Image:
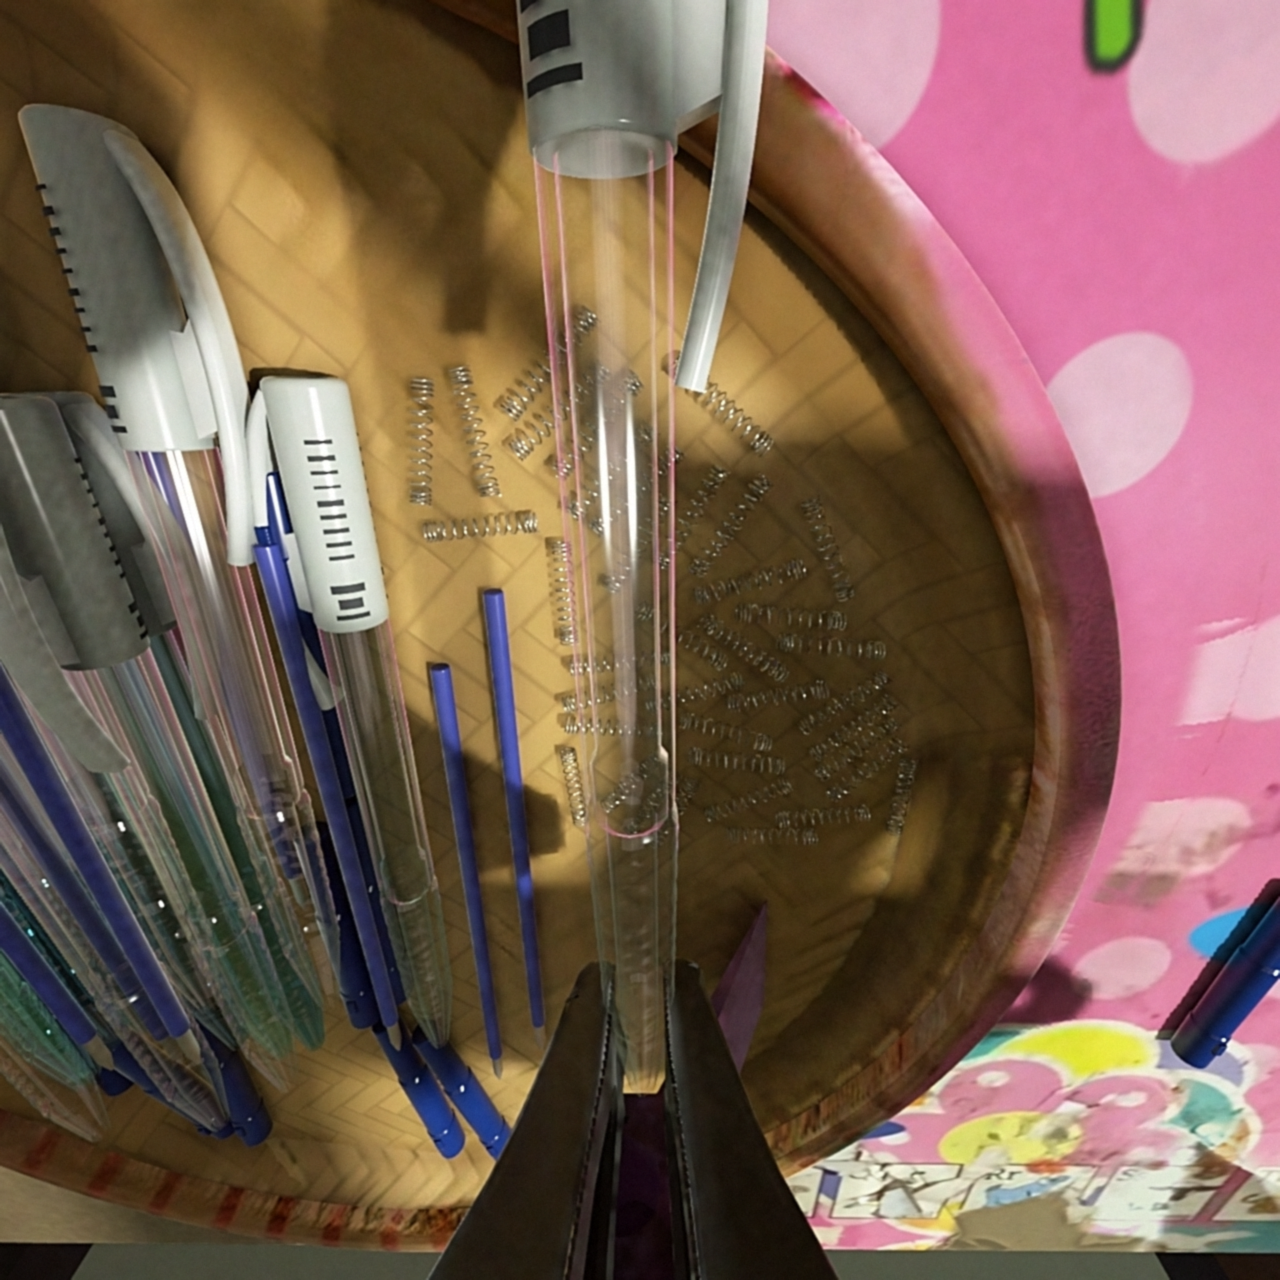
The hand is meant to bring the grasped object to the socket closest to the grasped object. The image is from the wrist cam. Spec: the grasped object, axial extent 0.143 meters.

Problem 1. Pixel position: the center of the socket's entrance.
(622,1183)
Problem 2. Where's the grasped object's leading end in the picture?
(642,1081)
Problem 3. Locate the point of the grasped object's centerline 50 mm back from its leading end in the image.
(634,817)
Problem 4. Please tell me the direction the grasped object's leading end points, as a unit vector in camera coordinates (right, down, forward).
[0.02, 0.91, 0.41]
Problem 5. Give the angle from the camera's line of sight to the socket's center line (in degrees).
21 degrees
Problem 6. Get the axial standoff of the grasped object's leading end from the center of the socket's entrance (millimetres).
7 mm
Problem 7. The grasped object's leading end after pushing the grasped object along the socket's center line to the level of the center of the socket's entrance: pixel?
(645,1107)
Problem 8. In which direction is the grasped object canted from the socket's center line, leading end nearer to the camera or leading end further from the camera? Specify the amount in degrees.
nearer, 1 degree
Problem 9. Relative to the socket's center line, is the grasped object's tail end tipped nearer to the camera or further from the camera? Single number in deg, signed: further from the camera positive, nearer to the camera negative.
1
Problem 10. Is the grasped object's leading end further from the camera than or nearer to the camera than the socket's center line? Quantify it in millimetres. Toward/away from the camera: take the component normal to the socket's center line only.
further, 8 mm
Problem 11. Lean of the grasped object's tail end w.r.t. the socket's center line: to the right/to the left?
right
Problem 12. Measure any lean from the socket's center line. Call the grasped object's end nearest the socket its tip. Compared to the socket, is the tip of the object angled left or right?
Left.
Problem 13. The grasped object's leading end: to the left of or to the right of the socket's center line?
right
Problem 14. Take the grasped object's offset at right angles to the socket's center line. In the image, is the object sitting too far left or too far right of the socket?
Right
